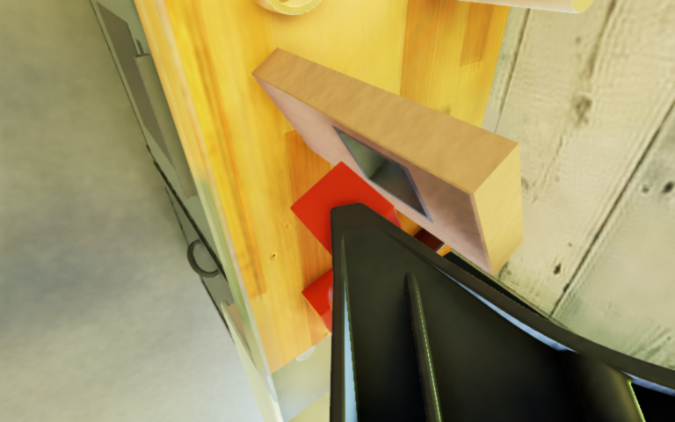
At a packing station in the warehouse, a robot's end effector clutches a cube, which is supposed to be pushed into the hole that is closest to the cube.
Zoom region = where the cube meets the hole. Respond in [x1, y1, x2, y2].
[300, 110, 470, 280]
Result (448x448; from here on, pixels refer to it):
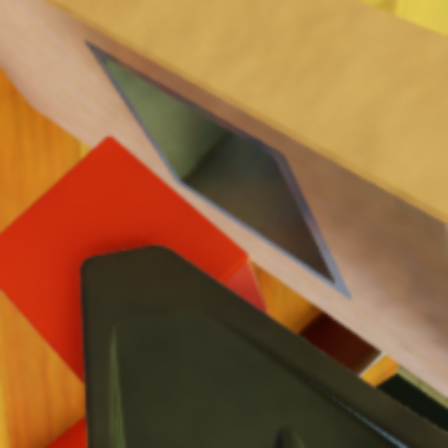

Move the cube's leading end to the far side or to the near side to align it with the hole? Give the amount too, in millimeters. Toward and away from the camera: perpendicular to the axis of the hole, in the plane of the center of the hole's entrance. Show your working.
Leading end at (197, 236), hole at (219, 171)
Gap along the axis ≈ 8.0 mm
Pushed straight in, it lands at (231, 199)
Its miss has a component of 11.8 px to the far side
Scale that way ≈ 1.55 px/mm
Offset = 11.8 / 1.55 = 7.6 mm
Answer: Near side, 7.6 mm

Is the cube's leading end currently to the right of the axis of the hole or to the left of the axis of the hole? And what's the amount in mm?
Right, 4.2 mm

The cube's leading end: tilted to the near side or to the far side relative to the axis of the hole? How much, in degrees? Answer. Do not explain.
Far side, 1°

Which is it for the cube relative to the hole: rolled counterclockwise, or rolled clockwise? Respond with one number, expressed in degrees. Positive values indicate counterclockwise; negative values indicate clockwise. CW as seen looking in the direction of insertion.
-8

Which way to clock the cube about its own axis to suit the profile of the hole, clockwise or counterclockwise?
Counterclockwise

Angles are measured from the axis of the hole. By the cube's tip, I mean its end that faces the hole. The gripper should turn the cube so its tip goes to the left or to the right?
So the tip goes to the left.

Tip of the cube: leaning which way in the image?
Right

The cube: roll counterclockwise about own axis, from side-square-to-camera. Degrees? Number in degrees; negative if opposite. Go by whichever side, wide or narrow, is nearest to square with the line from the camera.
29

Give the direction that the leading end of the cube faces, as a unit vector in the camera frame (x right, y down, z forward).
[0.74, -0.67, 0.08]

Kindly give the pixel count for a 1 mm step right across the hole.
6.8
